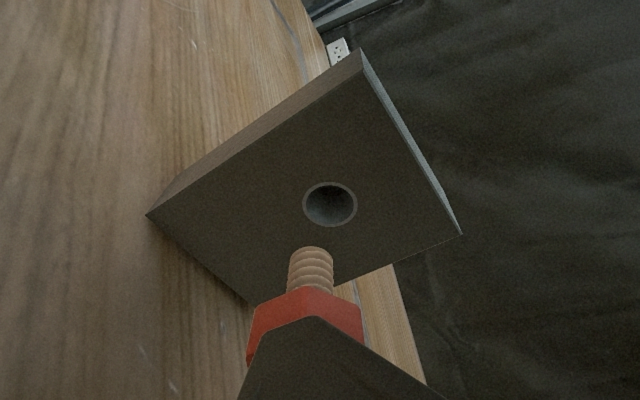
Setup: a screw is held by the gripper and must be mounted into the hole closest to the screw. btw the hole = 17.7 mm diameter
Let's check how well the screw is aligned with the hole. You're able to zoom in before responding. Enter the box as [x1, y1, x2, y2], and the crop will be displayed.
[160, 100, 410, 350]
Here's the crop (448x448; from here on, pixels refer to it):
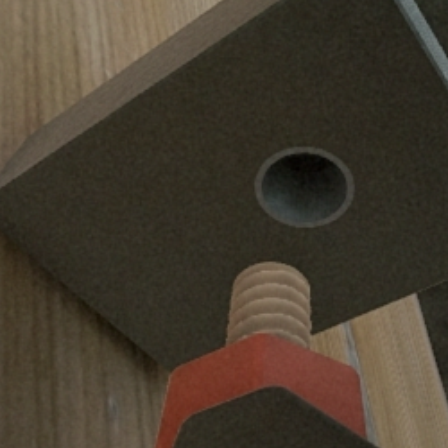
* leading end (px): (271, 288)
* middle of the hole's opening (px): (304, 189)
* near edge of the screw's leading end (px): (273, 258)
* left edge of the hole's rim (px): (261, 185)
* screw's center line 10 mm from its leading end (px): (269, 335)
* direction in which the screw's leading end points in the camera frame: [0.01, -0.53, 0.85]
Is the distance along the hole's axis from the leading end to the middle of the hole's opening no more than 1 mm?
no
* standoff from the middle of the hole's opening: 33.2 mm
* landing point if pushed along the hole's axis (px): (284, 170)
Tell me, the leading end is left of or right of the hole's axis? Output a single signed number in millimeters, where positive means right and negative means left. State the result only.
-4.4
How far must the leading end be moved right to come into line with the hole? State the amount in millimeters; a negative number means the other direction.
4.4
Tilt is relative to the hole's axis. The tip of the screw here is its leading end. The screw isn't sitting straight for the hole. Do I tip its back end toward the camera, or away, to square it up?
Away
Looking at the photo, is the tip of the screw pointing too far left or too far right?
It's pointing too far left.
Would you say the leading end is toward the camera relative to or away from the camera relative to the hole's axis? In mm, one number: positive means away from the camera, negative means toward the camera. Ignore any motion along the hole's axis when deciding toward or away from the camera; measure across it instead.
-4.3
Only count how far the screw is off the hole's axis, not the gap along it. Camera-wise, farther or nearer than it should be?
Nearer
